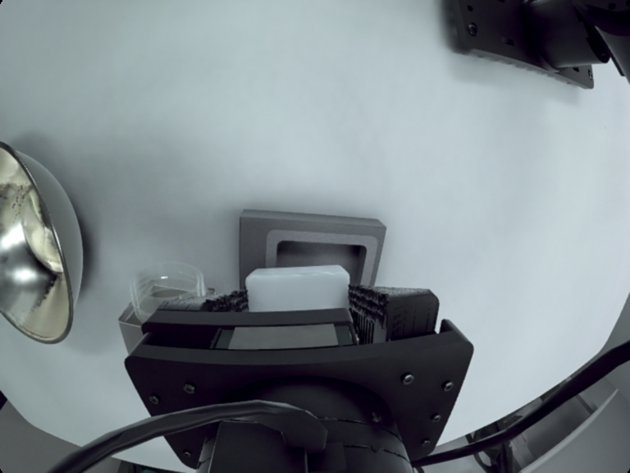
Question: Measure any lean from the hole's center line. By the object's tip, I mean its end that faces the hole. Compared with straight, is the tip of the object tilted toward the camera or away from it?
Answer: The tip is tilted 19° away from the camera.
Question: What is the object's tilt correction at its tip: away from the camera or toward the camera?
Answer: The tip needs 19° toward the camera.
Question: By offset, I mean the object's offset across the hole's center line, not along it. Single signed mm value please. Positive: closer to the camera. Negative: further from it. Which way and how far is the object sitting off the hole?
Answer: -10
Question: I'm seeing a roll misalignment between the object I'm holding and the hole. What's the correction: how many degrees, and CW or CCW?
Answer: 7° CW
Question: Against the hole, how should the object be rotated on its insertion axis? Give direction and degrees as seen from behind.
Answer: Clockwise 7°
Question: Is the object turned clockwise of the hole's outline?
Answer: No.
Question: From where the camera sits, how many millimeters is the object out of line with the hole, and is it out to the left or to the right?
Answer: 16 mm, to the left
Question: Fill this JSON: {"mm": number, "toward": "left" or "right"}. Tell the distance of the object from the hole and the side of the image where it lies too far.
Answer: {"mm": 16, "toward": "left"}
